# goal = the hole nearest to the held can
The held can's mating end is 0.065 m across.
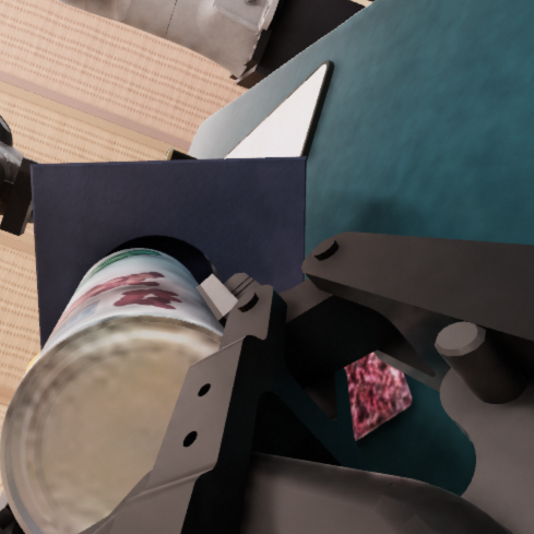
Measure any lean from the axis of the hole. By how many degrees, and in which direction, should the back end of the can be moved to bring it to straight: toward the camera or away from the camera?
2°, away from the camera
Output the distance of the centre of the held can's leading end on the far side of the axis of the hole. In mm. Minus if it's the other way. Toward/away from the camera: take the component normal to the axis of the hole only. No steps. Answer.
+3
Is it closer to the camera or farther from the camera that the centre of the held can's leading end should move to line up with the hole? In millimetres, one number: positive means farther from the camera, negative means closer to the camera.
-3
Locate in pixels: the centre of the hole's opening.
(155, 304)
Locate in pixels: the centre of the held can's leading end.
(138, 313)
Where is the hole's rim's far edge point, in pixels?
(162, 371)
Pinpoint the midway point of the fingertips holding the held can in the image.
(140, 378)
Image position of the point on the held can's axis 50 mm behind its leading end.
(140, 350)
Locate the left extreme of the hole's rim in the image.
(85, 312)
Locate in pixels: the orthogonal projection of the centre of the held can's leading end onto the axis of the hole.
(155, 306)
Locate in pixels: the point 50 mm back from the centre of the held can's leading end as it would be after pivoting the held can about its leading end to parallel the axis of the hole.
(140, 355)
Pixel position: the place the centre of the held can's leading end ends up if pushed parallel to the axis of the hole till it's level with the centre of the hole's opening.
(138, 312)
